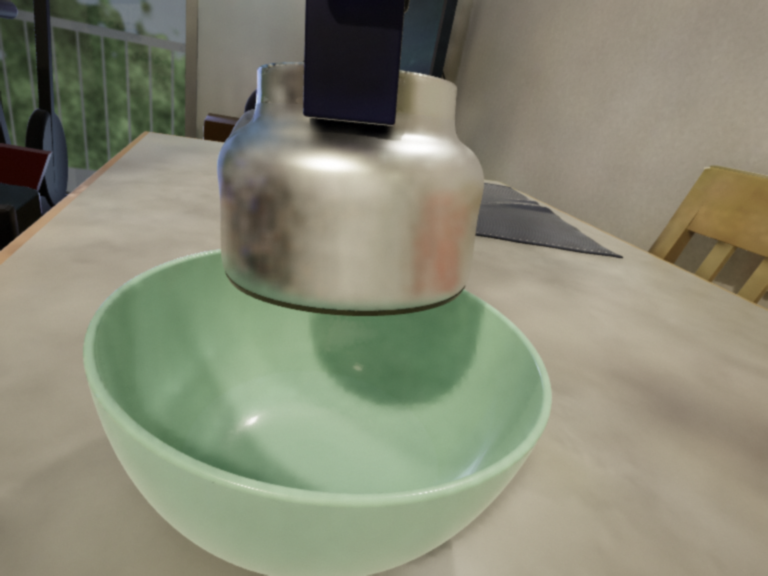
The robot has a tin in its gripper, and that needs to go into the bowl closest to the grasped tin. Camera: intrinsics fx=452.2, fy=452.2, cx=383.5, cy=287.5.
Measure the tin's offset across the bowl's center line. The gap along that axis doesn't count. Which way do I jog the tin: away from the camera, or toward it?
toward
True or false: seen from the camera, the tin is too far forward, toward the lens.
False
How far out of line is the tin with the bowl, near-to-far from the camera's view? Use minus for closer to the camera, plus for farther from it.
+2 mm
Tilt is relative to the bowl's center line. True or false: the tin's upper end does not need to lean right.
false
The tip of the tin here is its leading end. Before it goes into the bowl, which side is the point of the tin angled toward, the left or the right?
It's angled toward the right.
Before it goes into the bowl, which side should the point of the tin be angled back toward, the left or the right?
It should be angled back toward the left.
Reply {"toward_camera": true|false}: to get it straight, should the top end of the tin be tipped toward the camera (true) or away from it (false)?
{"toward_camera": true}
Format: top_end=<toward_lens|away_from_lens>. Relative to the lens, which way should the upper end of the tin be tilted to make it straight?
top_end=toward_lens
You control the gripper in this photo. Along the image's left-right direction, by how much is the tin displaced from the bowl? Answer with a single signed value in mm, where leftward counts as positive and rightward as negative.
-1 mm
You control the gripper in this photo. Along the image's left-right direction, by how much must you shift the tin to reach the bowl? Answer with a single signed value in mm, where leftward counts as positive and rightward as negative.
+1 mm
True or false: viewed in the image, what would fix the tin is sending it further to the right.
False
